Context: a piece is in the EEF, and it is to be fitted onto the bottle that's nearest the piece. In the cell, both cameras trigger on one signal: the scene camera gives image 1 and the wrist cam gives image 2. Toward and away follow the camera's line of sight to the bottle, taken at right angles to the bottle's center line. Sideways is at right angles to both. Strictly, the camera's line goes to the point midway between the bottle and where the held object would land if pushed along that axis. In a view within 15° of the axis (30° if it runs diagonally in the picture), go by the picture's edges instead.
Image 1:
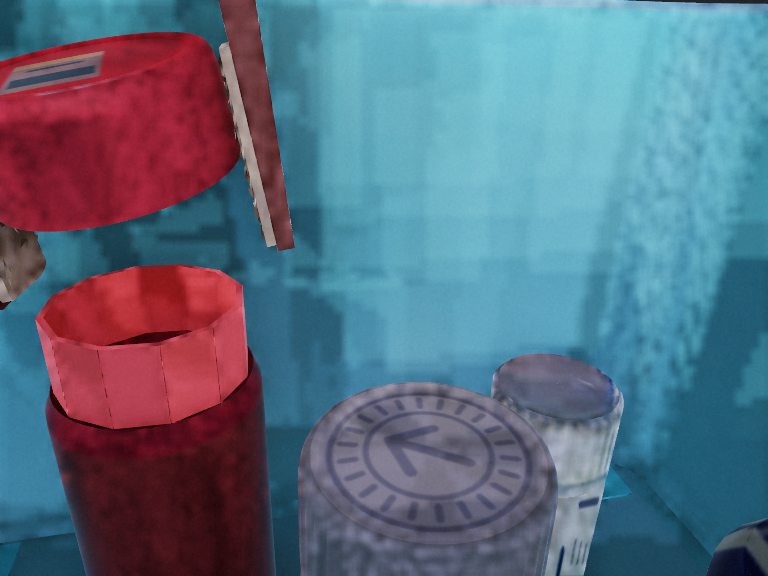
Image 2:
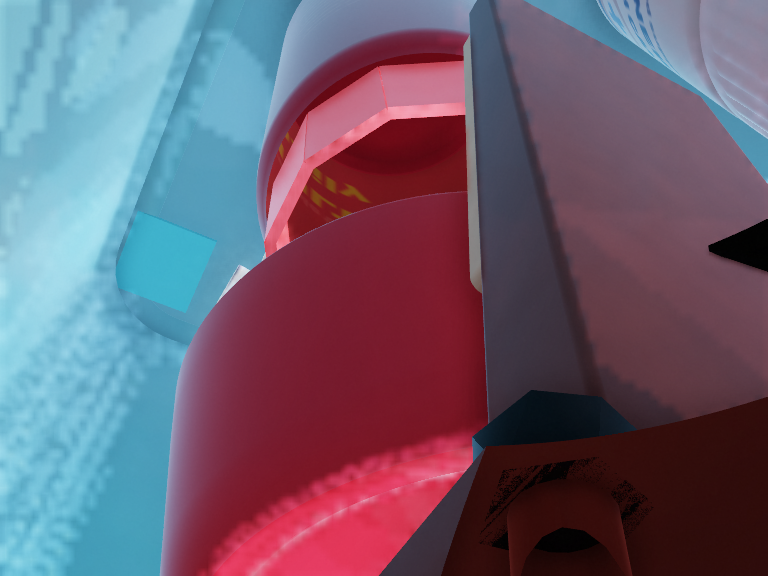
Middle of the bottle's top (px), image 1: (145, 300)
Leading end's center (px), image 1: (123, 172)
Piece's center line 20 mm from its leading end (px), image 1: (84, 72)
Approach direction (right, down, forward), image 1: [-0.03, 0.91, 0.42]
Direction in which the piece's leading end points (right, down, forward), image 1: [0.11, 0.82, 0.57]
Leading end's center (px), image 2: (444, 407)
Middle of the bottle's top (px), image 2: (440, 271)
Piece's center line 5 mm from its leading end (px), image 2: (453, 449)
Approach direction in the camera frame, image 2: [-0.05, -0.47, 0.88]
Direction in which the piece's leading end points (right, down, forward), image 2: [-0.10, -0.65, 0.75]
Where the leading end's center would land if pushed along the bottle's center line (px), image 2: (417, 270)
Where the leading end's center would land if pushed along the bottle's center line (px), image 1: (142, 296)
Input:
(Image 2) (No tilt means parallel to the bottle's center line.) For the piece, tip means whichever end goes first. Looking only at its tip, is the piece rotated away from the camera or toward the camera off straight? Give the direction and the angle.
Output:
Toward the camera, 13°
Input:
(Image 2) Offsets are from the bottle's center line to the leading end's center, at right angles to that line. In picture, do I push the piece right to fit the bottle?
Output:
Yes
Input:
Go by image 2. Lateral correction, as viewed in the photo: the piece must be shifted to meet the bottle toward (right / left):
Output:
Right
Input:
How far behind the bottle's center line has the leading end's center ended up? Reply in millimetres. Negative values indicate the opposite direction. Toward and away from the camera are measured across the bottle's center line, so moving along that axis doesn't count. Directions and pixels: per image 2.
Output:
-0.8
